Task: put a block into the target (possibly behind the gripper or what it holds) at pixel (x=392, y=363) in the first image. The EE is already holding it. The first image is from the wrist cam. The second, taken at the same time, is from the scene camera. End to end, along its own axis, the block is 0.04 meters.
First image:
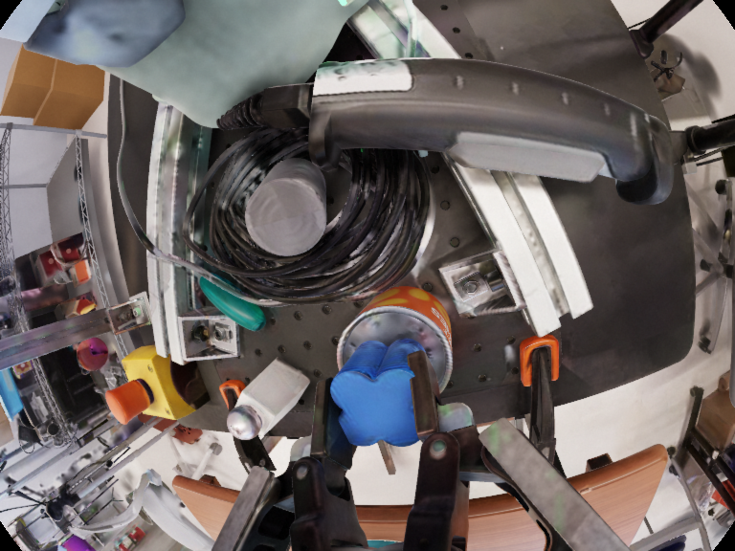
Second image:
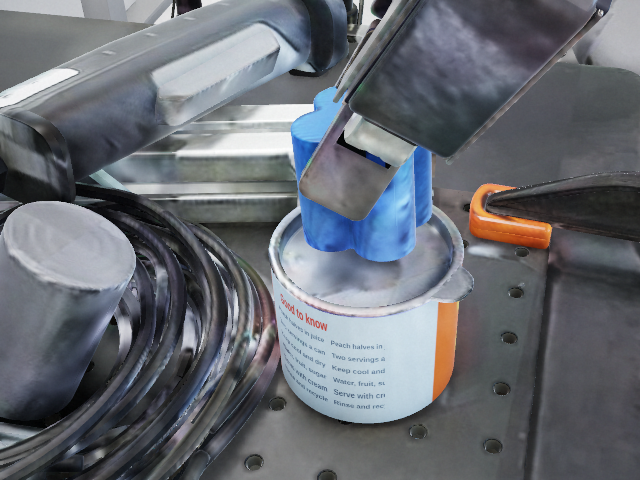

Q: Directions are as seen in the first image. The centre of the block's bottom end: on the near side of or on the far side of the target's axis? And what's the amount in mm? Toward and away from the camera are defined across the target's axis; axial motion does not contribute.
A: 0.6 mm to the far side

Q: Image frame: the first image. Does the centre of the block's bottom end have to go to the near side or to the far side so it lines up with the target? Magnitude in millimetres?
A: 0.6 mm to the near side

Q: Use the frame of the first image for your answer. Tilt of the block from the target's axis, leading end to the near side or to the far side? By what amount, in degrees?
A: 5° to the far side
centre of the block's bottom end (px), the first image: (391, 372)
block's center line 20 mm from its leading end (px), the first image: (385, 389)
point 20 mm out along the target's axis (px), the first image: (386, 381)
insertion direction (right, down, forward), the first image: [0.23, -0.17, 0.96]
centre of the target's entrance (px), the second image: (365, 246)
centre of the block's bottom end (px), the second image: (368, 223)
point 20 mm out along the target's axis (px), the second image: (365, 198)
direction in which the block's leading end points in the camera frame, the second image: [0.09, 0.80, 0.59]
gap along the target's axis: 9.5 mm
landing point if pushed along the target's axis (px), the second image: (368, 245)
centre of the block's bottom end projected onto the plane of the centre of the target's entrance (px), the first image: (394, 364)

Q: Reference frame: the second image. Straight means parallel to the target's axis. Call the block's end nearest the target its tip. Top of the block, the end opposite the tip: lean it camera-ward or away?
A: Camera-ward

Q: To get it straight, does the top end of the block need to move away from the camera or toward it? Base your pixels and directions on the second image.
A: Toward
